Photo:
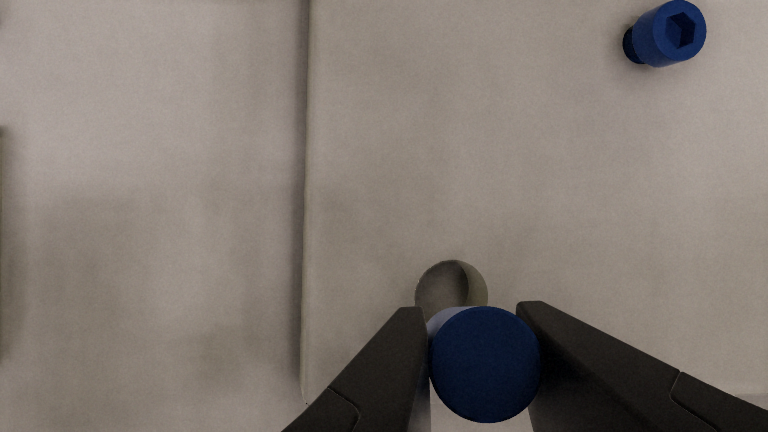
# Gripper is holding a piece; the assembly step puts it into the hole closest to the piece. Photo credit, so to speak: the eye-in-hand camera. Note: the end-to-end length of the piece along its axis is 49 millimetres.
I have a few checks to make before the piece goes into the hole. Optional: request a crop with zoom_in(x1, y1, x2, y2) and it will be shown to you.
zoom_in(310, 112, 630, 432)
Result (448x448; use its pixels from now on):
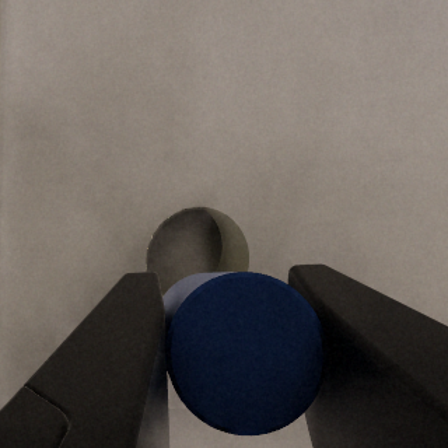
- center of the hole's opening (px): (198, 260)
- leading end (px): (207, 325)
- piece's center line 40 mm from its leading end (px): (236, 346)
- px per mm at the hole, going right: 6.1
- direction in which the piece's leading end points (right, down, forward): [0.03, 0.14, 0.99]
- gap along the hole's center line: 6 mm
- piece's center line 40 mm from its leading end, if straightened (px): (317, 410)
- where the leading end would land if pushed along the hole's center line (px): (195, 316)
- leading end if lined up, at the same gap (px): (210, 266)
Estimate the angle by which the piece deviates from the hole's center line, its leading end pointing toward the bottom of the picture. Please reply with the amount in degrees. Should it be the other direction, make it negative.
+10.2
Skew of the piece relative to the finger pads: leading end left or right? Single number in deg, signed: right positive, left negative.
+0.6
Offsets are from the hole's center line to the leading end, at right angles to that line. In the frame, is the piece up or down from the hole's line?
It's down from the line in the frame.
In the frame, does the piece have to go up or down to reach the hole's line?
It has to go up in the frame.
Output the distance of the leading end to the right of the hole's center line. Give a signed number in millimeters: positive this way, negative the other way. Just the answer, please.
0
